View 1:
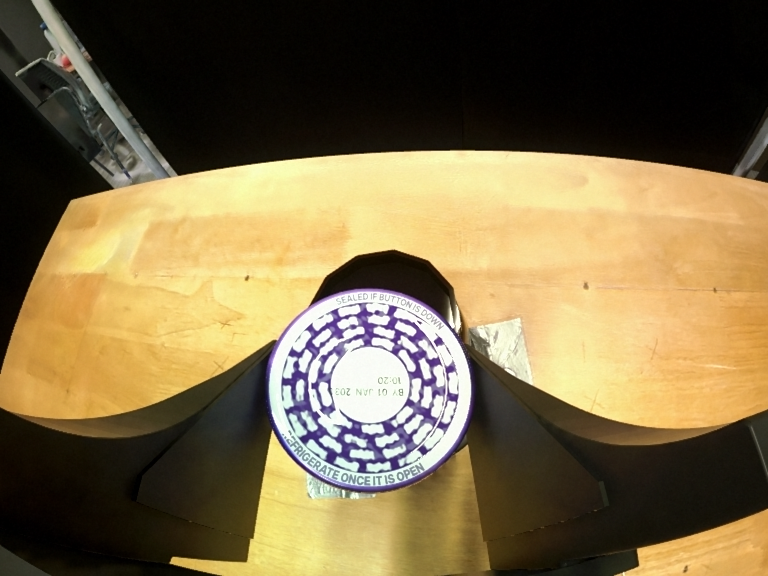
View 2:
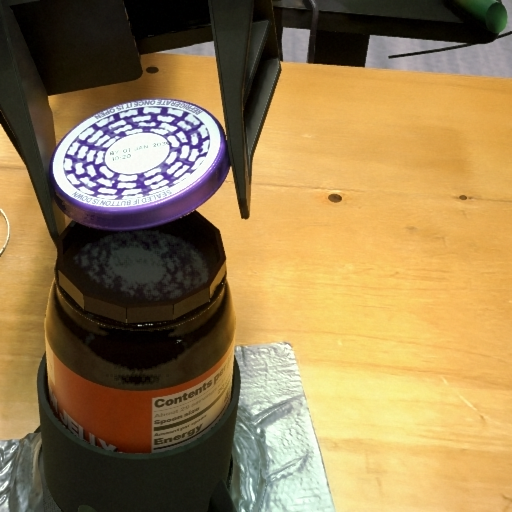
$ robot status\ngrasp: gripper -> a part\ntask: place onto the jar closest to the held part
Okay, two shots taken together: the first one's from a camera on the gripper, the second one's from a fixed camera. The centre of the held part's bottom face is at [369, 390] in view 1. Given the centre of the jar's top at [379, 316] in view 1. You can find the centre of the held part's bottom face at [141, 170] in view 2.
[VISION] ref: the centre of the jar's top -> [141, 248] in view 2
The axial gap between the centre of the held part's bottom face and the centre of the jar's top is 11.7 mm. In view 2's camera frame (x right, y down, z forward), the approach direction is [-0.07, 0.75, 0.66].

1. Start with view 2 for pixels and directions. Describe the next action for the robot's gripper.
Tilt the part's top 12.5 degrees right, pivoting on its bottom. Move the part 30.4 mm to the near side. Then guide it straight on.
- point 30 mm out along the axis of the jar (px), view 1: [361, 279]
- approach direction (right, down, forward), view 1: [0.17, 0.45, 0.88]
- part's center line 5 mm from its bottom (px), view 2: [139, 159]
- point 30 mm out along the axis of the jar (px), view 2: [141, 181]
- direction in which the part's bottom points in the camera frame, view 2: [0.14, 0.72, 0.68]
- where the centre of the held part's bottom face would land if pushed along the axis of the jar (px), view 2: [141, 195]
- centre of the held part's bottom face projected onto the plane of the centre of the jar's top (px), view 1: [376, 396]

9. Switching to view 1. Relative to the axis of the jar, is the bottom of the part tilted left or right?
left
